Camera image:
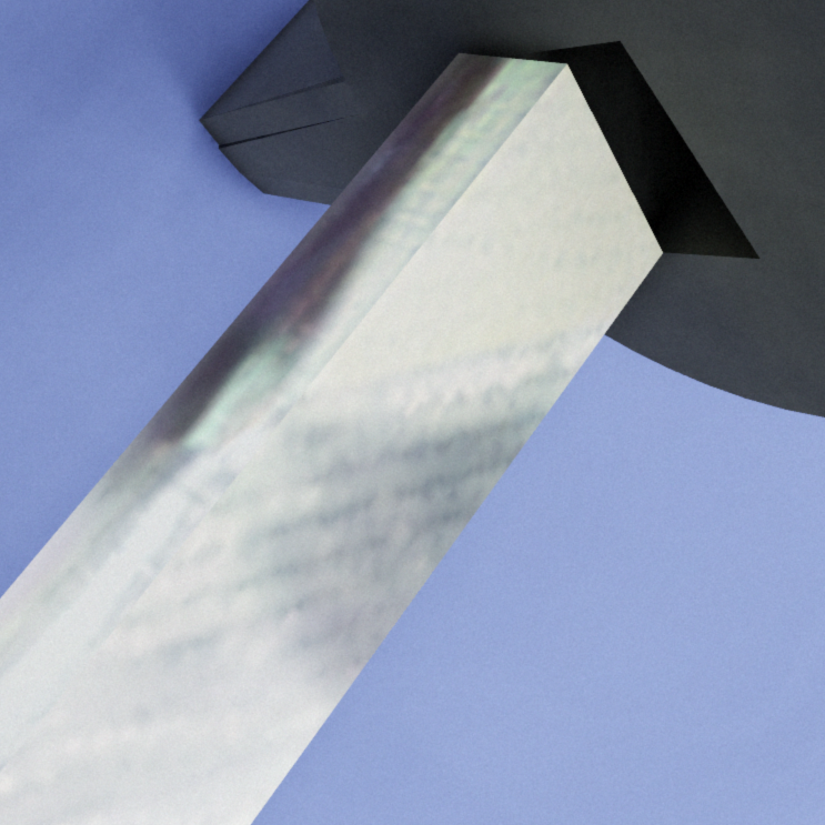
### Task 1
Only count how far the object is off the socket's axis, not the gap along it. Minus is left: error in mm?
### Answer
-4.6 mm
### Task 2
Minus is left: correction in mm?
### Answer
4.6 mm
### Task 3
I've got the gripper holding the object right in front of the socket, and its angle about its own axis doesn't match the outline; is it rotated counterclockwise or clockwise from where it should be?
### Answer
It's rotated 10.8° clockwise from where it should be.
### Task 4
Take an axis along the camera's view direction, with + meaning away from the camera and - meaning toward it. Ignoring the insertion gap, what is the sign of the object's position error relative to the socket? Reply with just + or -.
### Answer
+
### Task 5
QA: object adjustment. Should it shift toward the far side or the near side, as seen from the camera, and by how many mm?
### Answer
Near side, 5.6 mm
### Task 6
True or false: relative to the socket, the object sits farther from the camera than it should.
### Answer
True
